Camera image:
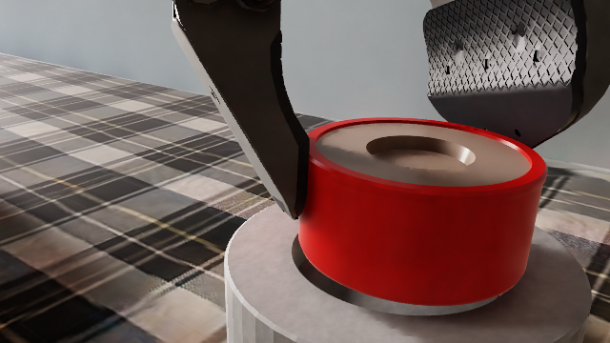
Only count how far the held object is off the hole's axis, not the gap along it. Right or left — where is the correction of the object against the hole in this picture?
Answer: Left
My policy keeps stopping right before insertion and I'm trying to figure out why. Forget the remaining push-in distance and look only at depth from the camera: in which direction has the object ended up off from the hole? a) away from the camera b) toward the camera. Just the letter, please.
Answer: b
